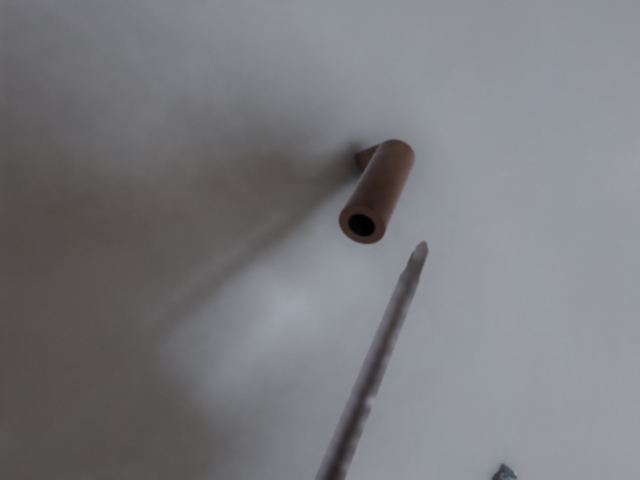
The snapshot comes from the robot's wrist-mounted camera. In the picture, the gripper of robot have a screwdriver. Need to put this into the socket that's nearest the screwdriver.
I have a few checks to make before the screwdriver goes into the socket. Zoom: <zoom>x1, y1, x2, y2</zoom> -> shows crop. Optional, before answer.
<zoom>290, 150, 580, 440</zoom>
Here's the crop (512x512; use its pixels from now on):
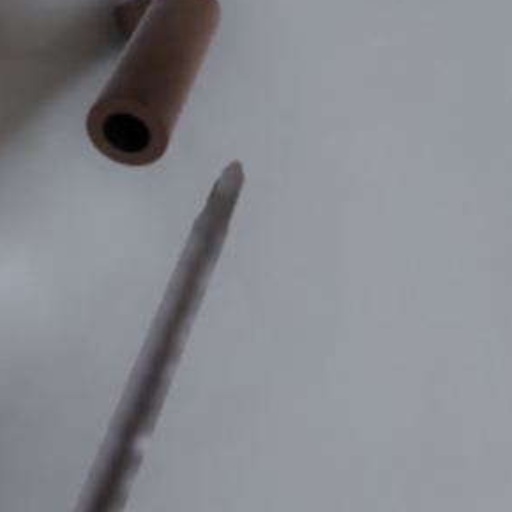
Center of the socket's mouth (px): (126, 133)
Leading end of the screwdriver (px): (237, 162)
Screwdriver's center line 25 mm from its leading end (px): (186, 289)
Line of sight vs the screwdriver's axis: 46.5 degrees
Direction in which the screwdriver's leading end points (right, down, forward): [0.42, -0.67, 0.61]
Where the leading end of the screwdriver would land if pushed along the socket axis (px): (239, 154)
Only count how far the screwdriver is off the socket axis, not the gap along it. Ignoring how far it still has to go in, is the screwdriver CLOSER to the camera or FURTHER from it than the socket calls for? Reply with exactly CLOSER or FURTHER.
CLOSER
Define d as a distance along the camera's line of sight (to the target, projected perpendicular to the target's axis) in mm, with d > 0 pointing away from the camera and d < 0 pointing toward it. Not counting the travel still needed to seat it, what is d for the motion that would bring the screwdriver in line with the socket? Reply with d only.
4.6
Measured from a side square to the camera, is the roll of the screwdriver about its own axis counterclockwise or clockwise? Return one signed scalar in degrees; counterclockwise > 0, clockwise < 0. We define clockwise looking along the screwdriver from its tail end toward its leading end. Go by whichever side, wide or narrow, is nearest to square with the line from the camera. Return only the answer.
-7.7
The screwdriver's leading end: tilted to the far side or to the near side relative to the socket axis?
Near side
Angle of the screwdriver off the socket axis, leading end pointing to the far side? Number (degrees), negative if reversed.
-5.5
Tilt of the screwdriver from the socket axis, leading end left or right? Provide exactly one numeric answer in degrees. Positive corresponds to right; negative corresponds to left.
2.5
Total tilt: 6.1 degrees
